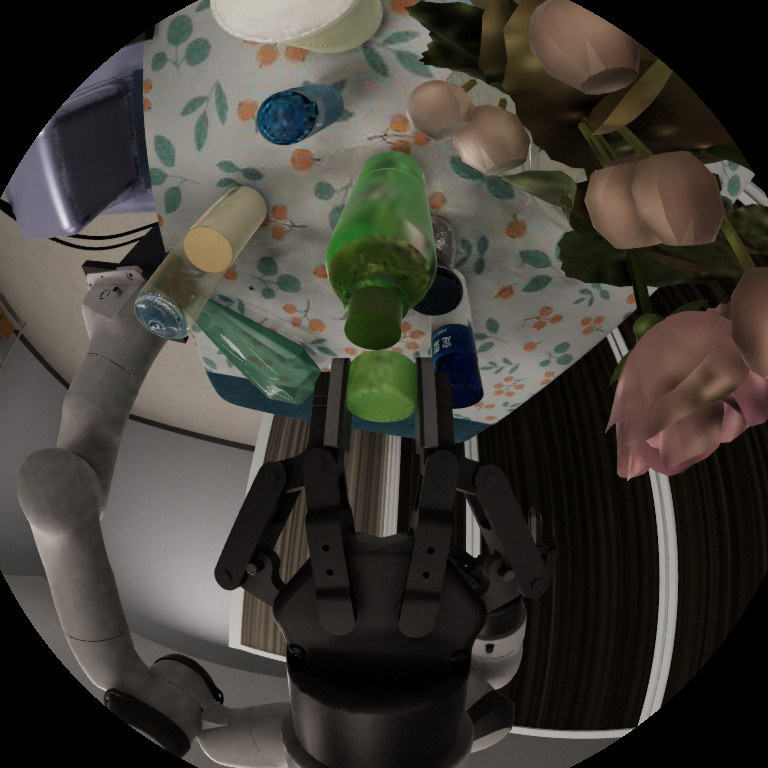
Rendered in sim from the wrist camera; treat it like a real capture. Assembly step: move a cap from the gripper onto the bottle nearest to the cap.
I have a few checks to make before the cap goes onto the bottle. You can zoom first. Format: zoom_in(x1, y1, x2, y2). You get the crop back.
zoom_in(300, 250, 460, 410)
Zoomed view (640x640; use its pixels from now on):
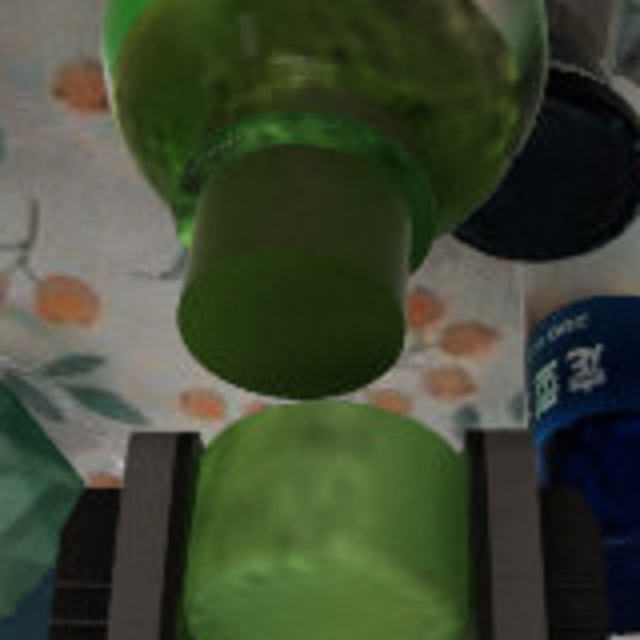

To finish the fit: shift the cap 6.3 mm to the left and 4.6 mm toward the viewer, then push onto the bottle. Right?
Yes. It's already straight, so go ahead.
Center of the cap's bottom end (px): (334, 484)
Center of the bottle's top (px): (291, 329)
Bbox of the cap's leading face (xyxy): [199, 399, 469, 555]
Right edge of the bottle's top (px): (406, 340)
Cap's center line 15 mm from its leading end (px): (325, 606)
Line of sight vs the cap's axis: 55.1°
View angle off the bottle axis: 49.1°
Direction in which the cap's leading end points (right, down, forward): [0.06, -0.84, 0.54]
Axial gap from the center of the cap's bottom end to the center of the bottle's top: 17.4 mm
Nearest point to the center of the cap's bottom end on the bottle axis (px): (277, 454)
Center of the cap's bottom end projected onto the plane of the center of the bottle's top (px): (343, 360)
